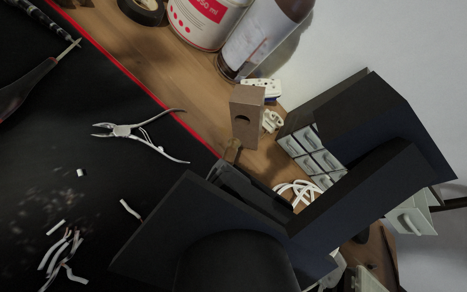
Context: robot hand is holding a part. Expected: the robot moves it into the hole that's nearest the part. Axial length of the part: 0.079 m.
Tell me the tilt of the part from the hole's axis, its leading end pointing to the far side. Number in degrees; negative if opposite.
1

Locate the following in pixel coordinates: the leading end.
[235, 140]

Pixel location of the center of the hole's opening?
[242, 120]

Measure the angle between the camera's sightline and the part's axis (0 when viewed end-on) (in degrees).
55°

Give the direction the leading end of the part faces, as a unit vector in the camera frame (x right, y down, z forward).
[0.27, -0.80, 0.54]

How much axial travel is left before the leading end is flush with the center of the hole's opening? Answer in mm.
34.0 mm

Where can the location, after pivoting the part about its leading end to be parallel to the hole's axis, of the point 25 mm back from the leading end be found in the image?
[229, 158]

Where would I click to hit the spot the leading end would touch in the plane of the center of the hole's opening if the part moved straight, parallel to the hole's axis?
[242, 119]
